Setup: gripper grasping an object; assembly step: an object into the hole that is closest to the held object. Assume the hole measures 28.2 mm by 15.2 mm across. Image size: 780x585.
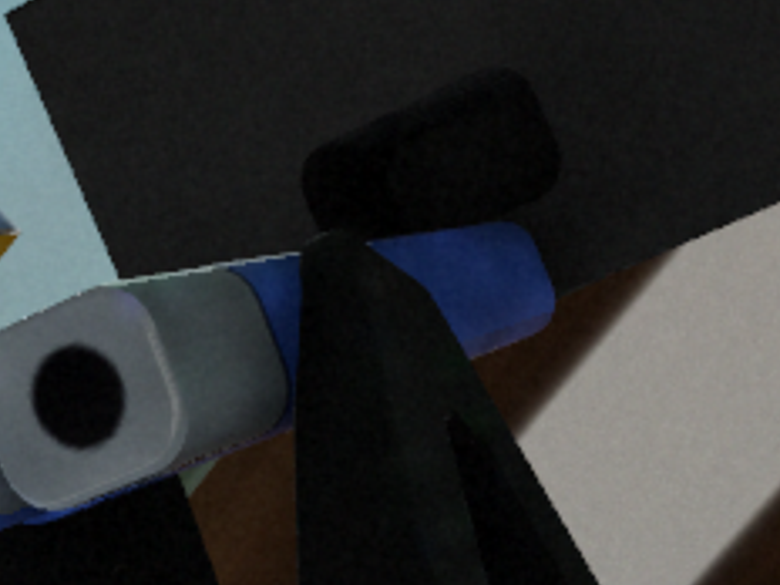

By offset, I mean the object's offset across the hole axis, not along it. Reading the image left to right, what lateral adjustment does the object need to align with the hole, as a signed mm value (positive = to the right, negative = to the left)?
-3.7 mm

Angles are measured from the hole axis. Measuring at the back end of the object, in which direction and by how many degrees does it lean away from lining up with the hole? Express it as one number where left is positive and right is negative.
+5.4°

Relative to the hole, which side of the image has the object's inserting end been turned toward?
Right

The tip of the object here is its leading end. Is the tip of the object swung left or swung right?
It's swung right.

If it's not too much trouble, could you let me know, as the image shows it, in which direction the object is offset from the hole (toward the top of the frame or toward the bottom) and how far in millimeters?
Toward the bottom of the frame, 14.0 mm
